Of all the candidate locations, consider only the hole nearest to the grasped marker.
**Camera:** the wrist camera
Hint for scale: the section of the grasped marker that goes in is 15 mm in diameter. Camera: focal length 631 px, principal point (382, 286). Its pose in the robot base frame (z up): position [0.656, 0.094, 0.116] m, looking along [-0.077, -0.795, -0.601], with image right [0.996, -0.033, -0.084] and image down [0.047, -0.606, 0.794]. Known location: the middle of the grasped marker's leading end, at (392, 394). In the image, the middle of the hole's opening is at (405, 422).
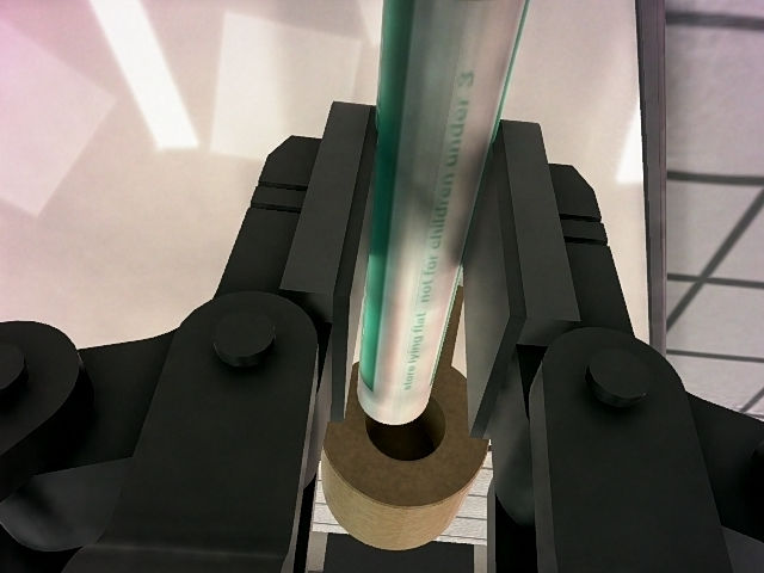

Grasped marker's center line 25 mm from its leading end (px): (403, 325)
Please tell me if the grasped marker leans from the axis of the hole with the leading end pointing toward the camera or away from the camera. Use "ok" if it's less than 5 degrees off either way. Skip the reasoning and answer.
ok
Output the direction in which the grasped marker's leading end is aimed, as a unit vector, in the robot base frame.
[-0.10, -0.99, 0.04]
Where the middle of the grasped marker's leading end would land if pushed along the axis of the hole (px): (386, 429)
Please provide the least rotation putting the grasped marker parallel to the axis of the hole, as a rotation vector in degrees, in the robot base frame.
[2, 0, 0]
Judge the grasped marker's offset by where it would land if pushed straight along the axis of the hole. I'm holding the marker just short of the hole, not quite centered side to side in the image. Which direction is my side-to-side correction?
Rightward.
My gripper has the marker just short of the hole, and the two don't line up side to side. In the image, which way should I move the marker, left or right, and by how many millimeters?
Right, 4.0 mm
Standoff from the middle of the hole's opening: 17.3 mm
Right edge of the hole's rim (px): (445, 430)
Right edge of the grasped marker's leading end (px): (427, 402)
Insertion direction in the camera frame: [-0.07, 0.60, 0.80]
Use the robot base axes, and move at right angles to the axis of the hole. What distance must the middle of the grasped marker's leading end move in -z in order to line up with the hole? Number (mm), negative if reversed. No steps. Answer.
+2.2
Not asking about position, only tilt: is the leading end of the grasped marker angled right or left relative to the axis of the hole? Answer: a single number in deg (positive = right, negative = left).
+1
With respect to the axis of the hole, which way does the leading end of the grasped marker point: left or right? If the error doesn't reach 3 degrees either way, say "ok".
ok
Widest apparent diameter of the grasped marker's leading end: 71 px
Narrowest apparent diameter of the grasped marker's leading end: 62 px
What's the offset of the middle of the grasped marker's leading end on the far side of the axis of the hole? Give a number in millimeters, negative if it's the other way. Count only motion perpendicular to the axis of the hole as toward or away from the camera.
-2.7
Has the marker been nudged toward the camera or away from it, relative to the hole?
Toward it
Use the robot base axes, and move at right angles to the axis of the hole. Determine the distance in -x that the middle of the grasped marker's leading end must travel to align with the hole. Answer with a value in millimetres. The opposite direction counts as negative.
-4.3
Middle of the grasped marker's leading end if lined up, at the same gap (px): (413, 387)
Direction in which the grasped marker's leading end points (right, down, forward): [-0.07, 0.63, 0.77]
